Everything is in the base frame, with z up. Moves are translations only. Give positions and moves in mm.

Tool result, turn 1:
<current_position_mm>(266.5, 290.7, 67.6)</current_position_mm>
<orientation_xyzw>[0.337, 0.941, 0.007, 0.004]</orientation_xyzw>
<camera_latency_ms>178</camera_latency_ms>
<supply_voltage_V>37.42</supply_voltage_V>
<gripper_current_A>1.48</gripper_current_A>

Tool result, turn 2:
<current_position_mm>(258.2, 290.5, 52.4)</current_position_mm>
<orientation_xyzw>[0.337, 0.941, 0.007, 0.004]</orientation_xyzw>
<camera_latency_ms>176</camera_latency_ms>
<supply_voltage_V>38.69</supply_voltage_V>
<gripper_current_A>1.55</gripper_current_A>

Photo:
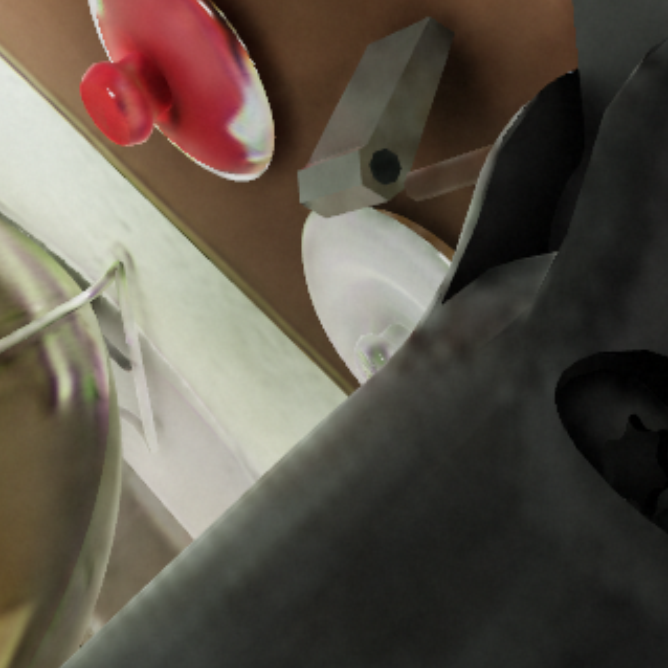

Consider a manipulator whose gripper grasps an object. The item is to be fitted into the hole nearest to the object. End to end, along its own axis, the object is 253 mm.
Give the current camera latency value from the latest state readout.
176 ms
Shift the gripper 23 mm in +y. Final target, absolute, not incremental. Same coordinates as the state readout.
(258.2, 313.5, 52.4)
